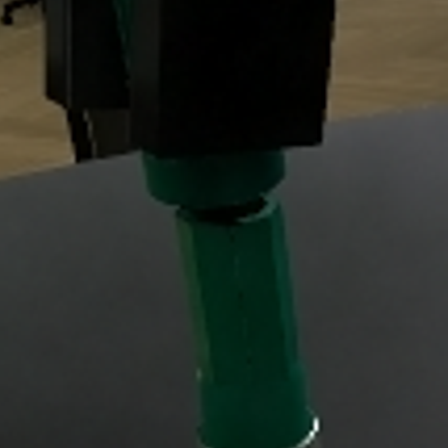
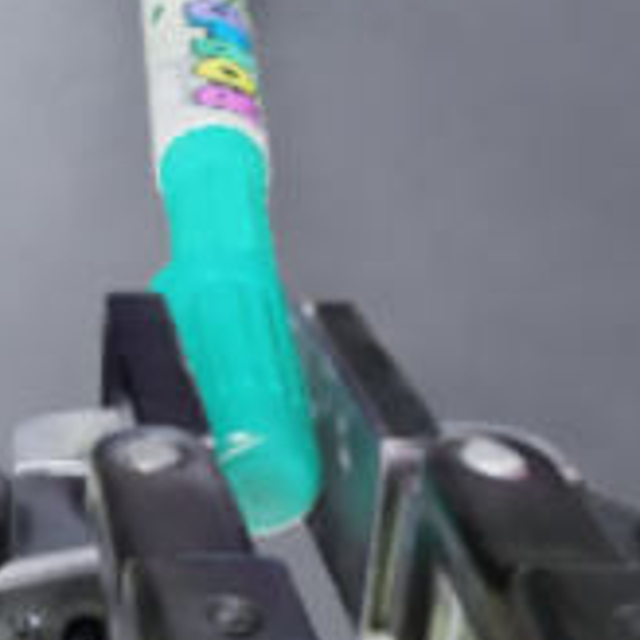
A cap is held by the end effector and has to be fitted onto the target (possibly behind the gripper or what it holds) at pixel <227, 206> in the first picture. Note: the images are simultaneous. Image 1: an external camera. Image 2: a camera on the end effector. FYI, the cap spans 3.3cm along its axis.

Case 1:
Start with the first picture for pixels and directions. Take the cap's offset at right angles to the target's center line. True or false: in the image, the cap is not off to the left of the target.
False
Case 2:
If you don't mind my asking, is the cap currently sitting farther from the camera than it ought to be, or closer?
farther
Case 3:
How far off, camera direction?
1.4 mm too far from the camera.
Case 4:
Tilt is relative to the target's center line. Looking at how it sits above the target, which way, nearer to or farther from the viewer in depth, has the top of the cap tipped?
Toward the viewer
